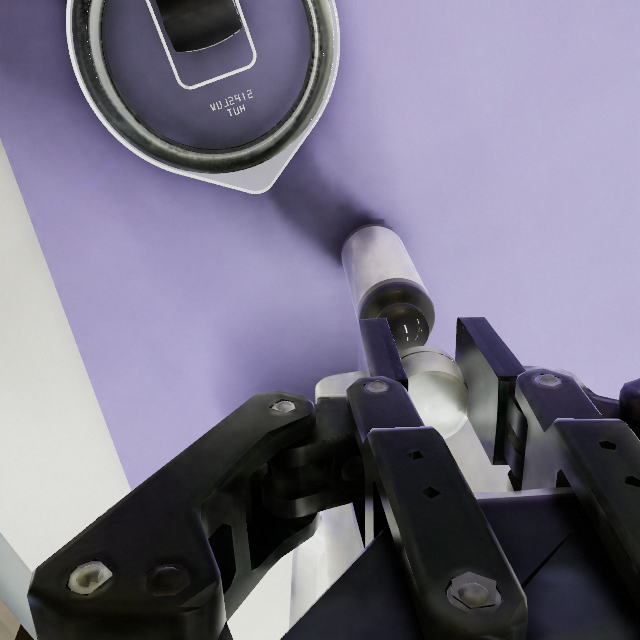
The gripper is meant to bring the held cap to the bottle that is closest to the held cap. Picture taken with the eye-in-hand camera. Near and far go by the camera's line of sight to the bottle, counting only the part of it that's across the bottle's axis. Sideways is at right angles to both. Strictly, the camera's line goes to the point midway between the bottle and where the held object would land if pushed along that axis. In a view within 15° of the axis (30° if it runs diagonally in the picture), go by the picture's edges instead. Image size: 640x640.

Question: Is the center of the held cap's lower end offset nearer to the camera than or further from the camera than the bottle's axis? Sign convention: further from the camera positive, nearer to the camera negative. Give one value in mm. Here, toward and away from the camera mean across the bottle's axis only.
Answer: +1.7

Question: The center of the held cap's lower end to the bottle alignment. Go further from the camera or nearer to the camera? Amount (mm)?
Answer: 1.7 mm nearer

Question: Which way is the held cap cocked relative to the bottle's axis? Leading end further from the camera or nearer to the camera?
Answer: Further
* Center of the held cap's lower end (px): x=420, y=381
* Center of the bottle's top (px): x=402, y=333
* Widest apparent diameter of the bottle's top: 55 px
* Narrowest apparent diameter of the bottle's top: 47 px
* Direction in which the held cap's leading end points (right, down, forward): [-0.04, -0.40, 0.92]
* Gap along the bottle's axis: 24.2 mm
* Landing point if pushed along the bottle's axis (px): x=404, y=338
